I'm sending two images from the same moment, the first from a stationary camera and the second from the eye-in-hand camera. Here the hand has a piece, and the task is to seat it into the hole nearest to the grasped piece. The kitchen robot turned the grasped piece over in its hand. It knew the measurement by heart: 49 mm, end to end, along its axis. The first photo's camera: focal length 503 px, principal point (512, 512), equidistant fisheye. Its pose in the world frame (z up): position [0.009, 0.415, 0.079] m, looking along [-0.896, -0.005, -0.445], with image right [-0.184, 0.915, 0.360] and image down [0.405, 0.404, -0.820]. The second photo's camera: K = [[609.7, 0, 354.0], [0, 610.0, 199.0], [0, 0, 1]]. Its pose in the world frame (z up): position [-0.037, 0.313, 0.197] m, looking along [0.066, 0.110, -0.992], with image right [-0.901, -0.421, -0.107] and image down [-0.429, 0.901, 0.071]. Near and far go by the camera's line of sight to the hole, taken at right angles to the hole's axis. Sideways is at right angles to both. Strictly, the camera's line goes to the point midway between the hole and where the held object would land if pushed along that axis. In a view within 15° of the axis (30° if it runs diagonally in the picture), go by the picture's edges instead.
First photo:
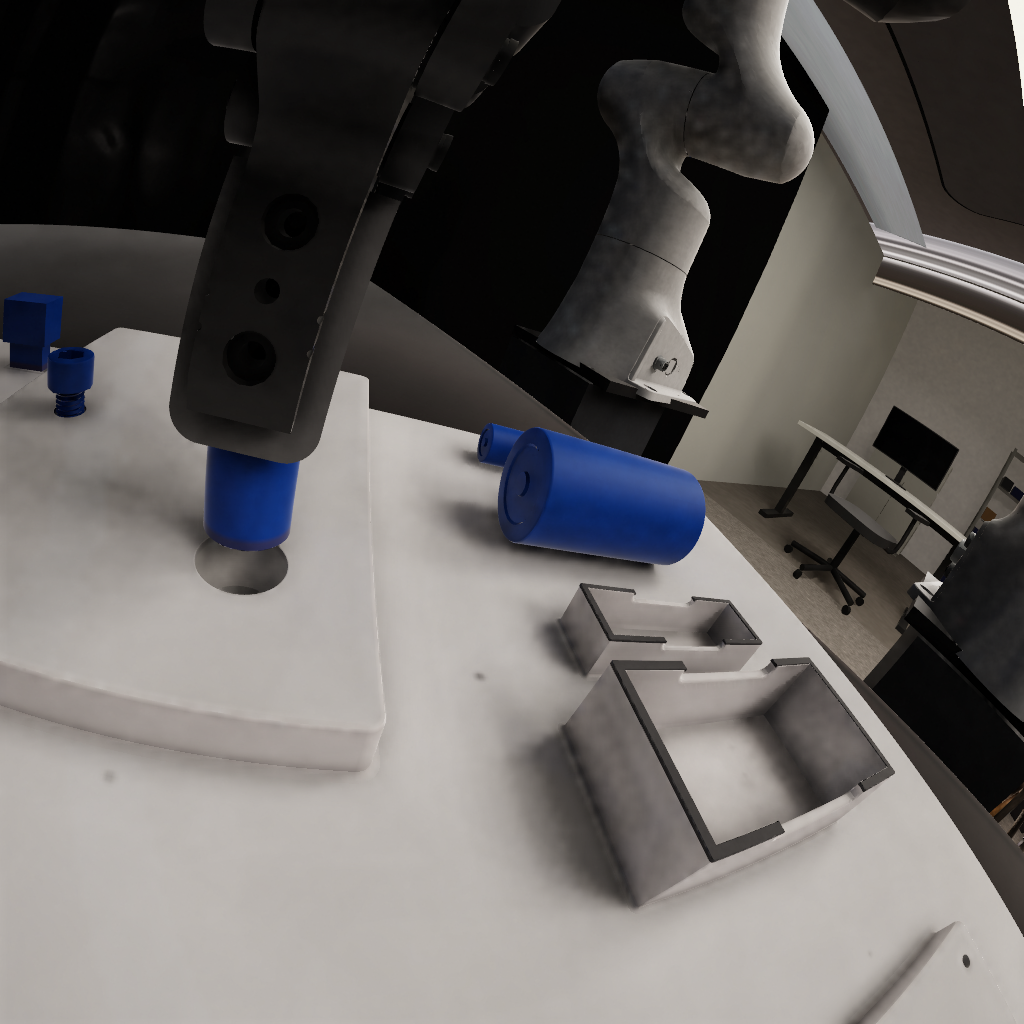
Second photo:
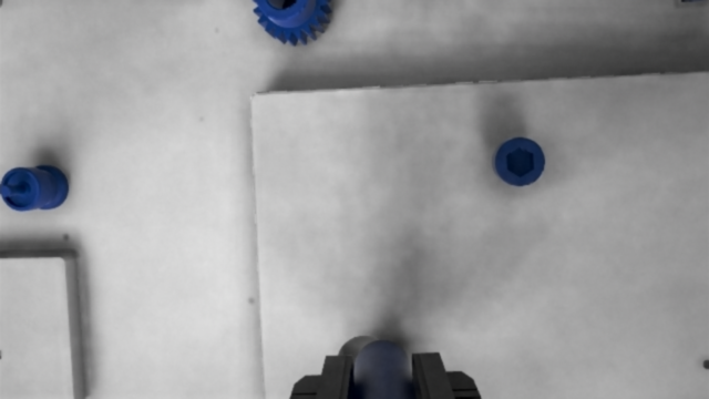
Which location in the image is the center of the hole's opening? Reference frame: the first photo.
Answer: (241, 560)

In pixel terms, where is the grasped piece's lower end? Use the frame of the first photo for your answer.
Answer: (246, 527)

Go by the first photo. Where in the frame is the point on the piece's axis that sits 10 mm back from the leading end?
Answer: (251, 477)

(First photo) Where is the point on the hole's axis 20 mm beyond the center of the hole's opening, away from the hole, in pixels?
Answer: (251, 459)

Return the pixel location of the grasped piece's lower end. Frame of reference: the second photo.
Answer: (382, 367)

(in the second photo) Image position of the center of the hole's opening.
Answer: (365, 363)

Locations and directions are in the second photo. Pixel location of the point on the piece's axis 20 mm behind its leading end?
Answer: (383, 391)

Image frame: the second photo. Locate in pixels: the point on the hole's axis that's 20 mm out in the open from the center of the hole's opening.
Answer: (358, 389)

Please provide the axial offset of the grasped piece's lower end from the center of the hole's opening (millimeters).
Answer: 3 mm

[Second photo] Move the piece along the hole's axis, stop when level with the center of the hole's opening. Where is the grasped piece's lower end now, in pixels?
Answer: (383, 363)

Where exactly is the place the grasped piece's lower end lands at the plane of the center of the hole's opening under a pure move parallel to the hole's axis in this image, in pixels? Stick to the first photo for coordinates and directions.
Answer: (245, 542)

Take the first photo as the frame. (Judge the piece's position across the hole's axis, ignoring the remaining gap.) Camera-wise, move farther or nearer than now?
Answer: Nearer

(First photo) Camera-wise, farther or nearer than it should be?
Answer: Farther

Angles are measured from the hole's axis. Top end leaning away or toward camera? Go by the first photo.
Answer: away
